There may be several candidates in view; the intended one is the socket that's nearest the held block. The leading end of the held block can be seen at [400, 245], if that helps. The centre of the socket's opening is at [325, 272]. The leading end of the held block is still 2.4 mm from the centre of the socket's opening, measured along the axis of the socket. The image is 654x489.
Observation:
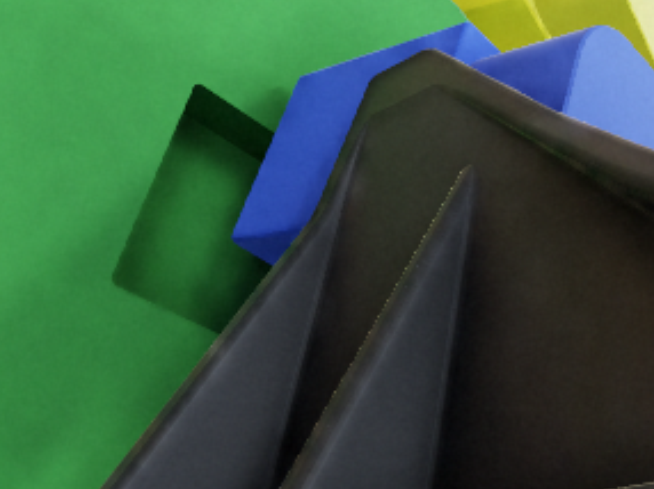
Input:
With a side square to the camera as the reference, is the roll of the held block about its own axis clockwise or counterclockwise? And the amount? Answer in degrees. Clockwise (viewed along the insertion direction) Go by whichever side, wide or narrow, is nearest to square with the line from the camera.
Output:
Clockwise, 33°
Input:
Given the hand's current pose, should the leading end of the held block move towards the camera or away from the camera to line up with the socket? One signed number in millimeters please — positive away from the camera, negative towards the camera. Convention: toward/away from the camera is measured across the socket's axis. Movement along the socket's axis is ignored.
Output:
-16.1
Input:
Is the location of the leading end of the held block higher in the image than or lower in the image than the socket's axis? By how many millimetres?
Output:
Higher, 1.6 mm
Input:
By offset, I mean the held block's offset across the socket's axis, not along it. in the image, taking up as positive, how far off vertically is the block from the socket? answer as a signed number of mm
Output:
+1.6 mm
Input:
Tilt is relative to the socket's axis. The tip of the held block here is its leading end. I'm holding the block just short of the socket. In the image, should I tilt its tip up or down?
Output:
Down
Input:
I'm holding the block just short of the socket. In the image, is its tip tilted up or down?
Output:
Up
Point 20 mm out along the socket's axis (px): [408, 253]
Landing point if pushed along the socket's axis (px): [391, 247]
